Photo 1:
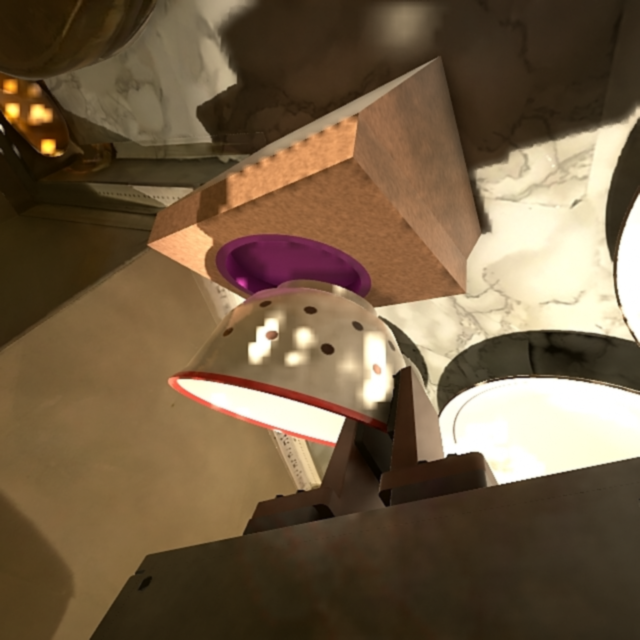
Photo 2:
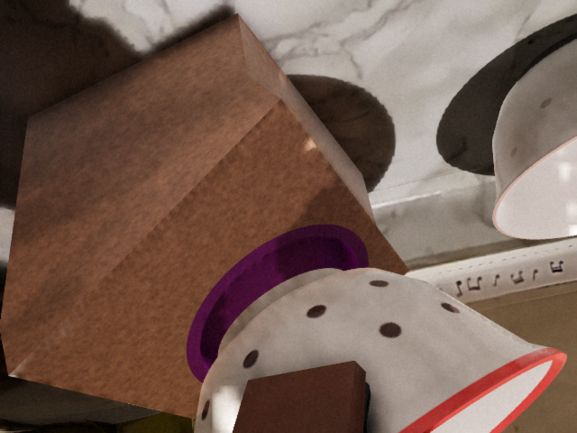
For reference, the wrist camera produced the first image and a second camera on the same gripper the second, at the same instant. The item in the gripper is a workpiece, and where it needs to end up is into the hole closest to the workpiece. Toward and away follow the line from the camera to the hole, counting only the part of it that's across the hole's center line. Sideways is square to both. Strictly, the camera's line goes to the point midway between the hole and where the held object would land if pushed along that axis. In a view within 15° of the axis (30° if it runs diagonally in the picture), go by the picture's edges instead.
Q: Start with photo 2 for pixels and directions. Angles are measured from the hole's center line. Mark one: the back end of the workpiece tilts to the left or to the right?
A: left
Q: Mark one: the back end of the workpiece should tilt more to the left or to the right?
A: right
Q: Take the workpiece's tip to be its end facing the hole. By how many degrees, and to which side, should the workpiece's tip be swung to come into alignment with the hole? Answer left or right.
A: 5 degrees, left
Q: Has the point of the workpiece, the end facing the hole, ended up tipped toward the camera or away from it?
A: Toward the camera
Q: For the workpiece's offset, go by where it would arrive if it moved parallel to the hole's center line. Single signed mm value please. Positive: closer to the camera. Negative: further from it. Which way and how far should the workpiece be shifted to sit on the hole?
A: -24.1
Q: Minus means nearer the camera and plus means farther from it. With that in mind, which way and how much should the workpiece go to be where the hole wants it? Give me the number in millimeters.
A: +24.1 mm
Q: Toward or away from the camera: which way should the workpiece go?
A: Away from the camera
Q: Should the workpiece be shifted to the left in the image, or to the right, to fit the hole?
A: It should be shifted to the right.
